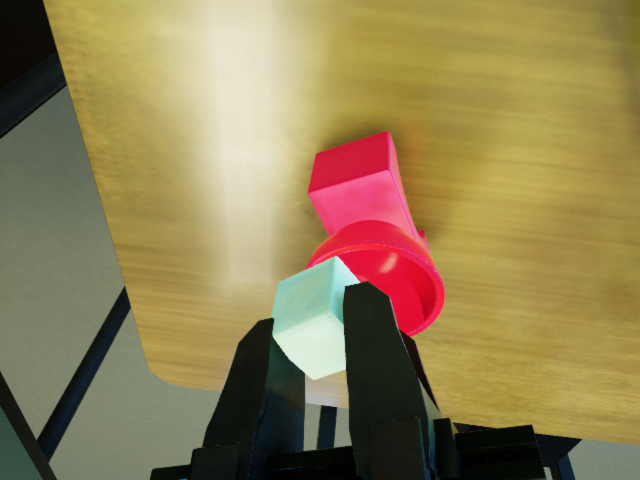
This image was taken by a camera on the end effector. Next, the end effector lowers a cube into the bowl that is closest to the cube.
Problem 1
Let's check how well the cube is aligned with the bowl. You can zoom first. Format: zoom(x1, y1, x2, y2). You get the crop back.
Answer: zoom(110, 60, 460, 410)
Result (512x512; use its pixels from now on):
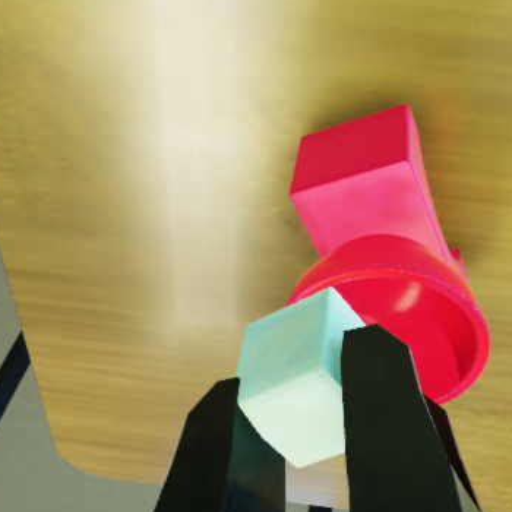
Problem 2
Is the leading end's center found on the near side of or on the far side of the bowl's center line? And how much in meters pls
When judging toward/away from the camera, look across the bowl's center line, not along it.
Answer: 0.003 m to the near side
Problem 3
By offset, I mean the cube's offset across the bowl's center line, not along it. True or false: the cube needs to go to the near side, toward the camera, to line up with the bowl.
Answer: False
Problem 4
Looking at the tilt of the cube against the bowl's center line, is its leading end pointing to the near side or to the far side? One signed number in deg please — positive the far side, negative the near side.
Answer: +1
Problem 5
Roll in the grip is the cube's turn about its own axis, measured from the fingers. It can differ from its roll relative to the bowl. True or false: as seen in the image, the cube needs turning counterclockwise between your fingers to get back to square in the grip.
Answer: False
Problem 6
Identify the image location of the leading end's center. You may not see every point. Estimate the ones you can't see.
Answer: (318, 337)
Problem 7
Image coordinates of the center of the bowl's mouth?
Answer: (380, 349)
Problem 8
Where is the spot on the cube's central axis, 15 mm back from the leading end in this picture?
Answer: (313, 390)
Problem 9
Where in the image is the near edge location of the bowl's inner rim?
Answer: (389, 278)
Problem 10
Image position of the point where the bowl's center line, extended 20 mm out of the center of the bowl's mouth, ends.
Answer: (378, 423)
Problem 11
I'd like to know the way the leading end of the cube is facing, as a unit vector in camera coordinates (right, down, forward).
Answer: [0.09, -0.64, 0.76]
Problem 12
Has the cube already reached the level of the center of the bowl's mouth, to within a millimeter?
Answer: yes
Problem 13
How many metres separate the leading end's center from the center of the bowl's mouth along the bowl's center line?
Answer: 0.001 m
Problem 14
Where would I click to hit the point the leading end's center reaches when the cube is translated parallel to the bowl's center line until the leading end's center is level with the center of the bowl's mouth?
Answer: (318, 336)
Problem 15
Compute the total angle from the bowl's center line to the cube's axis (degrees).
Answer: 1
